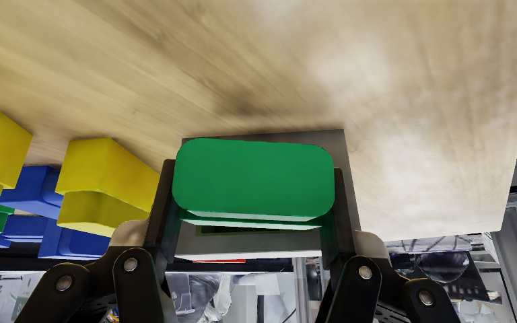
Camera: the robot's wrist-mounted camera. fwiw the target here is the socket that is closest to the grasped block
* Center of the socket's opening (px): [252, 205]
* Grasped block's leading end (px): [251, 199]
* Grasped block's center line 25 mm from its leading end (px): [252, 191]
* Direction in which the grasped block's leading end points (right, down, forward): [-0.04, 0.29, 0.96]

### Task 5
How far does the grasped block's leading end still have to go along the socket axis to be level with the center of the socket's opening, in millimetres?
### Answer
Hard to tell when looking along the axis: roughly 3 to 21 mm. A side view would help.
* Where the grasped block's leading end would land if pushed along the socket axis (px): [253, 205]
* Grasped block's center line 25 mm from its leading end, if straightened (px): [247, 186]

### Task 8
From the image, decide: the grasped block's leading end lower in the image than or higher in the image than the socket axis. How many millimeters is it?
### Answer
0 mm

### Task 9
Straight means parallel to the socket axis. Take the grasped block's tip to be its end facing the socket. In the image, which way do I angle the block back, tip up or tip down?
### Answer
Tip down

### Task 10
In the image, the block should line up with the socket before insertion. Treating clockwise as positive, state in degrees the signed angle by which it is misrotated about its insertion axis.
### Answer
+4°

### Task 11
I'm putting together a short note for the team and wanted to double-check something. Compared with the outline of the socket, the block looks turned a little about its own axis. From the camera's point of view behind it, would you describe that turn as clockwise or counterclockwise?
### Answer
Clockwise

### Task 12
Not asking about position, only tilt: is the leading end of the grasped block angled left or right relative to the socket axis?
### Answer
Left

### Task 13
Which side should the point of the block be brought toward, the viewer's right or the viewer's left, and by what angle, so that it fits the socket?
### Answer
The viewer's right, 6°
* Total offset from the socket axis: 1 mm
